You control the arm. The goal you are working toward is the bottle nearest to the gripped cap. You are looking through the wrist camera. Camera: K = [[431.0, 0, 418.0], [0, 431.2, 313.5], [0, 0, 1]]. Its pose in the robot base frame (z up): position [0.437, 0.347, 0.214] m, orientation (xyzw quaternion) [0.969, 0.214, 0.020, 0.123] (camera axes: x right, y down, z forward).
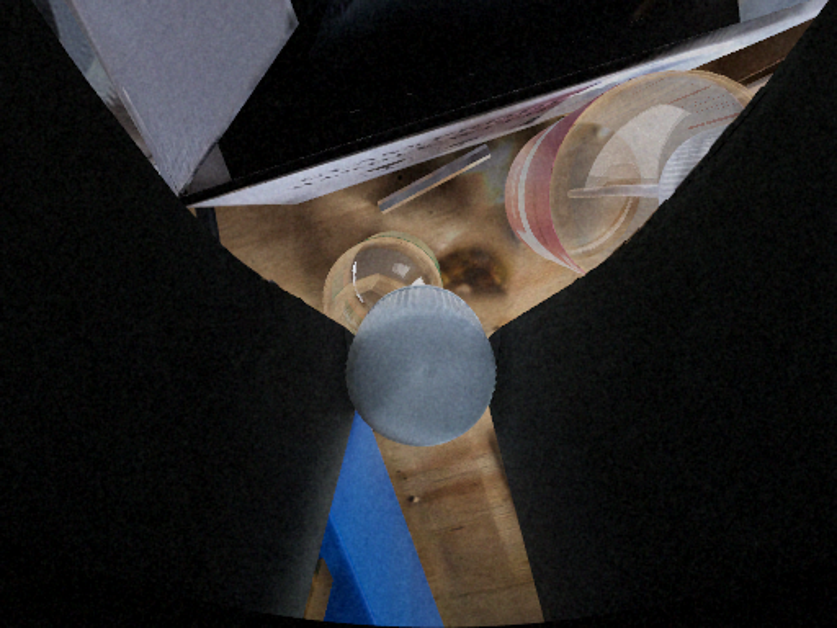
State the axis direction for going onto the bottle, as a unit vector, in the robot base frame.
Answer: [0.00, 0.00, -1.00]

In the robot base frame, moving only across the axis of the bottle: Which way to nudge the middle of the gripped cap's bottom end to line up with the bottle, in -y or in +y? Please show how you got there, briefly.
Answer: Move right ≈ -14.3 mm, along [0.98, 0.20, 0.00]
Move away from the camera ≈ 2.6 mm, along [0.20, -0.98, 0.00]
y: -14.3 × 0.2 + 2.6 × -0.98 = -5.4 mm
=> -y

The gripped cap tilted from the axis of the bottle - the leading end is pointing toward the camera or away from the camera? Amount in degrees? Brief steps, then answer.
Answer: If it were straight, the gripped cap would be seen about 19° from end-on
It's seen about 17° from end-on
Its rear end leans 19 - 17 = 2° toward the camera, so its leading end points away from the camera
=> Away, 2°

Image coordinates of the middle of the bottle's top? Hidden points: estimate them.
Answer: (368, 332)

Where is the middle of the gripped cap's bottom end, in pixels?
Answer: (420, 346)

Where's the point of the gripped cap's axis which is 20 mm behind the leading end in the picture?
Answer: (420, 374)

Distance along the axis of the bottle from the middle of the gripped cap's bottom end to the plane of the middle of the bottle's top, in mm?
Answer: 10.0 mm

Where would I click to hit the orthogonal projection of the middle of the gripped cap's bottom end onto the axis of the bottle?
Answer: (363, 343)

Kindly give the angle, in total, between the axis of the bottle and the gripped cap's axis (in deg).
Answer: 1°
